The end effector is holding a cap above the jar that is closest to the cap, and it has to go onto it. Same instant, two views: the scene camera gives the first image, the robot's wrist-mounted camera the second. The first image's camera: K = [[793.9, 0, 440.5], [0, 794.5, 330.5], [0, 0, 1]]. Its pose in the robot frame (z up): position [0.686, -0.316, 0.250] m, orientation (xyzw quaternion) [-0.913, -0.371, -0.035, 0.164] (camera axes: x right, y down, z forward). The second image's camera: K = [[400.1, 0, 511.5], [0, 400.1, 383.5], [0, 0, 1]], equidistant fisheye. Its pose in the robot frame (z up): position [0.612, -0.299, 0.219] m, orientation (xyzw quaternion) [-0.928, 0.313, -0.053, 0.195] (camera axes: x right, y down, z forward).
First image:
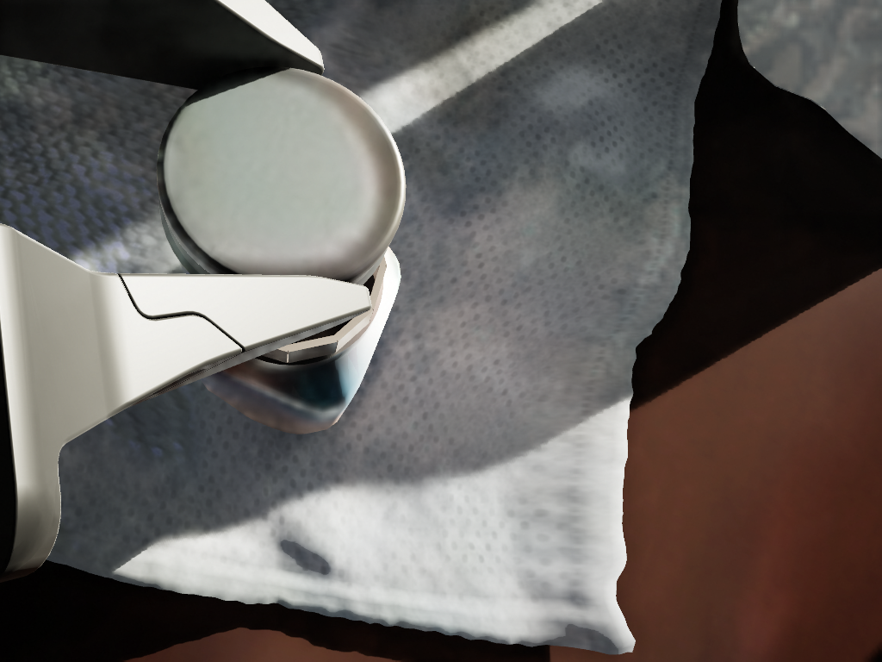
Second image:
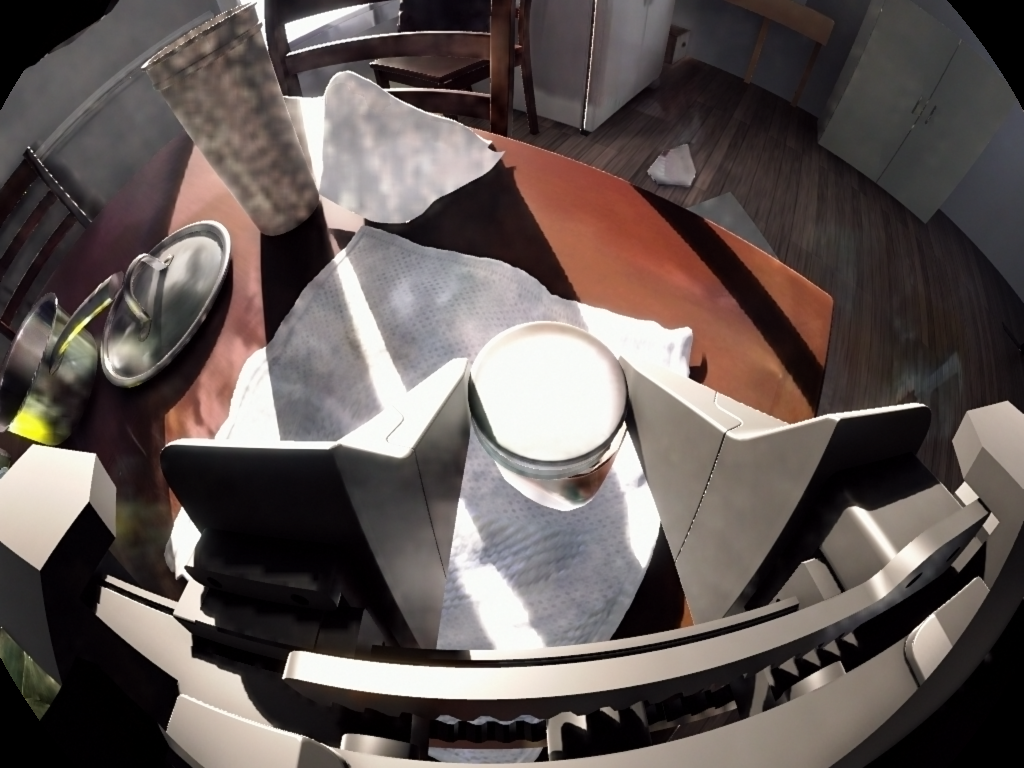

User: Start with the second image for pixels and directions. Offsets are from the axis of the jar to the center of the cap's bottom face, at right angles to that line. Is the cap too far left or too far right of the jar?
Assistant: left
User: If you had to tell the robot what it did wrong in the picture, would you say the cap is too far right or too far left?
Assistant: I'd say it's too far left.
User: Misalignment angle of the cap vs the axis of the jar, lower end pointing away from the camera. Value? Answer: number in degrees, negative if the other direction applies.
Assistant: -5
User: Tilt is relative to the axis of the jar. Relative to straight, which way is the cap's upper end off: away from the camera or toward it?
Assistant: Its upper end is off away from the camera.
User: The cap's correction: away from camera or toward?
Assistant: Away from the camera.
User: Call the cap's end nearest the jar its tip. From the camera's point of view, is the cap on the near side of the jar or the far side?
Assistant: The near side.
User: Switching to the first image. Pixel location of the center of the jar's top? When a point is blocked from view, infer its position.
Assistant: (292, 260)
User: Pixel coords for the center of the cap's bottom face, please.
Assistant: (280, 204)
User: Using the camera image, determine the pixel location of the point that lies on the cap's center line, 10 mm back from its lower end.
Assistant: (285, 180)
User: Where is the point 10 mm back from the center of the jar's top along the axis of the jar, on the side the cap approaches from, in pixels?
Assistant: (293, 240)
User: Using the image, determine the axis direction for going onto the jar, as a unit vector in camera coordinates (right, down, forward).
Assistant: [-0.19, 0.27, 0.94]
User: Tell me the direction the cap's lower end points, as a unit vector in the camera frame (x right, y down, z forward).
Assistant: [-0.27, 0.25, 0.93]
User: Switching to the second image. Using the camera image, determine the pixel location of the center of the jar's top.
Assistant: (570, 412)
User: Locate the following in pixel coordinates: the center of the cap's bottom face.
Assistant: (545, 407)
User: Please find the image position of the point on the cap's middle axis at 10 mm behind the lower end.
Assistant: (548, 391)
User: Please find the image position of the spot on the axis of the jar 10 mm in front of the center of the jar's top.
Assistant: (574, 400)
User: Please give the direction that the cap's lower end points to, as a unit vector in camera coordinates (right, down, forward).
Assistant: [-0.01, 0.47, 0.88]
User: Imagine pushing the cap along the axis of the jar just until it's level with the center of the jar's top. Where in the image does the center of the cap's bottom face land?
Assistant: (544, 416)
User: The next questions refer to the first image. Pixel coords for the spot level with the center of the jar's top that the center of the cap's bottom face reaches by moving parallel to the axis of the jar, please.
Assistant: (281, 222)
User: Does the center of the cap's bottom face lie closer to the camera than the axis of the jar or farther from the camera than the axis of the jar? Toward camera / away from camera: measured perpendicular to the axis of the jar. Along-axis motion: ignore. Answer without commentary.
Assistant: farther
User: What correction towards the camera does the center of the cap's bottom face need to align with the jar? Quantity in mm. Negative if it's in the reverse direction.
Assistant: 7.7
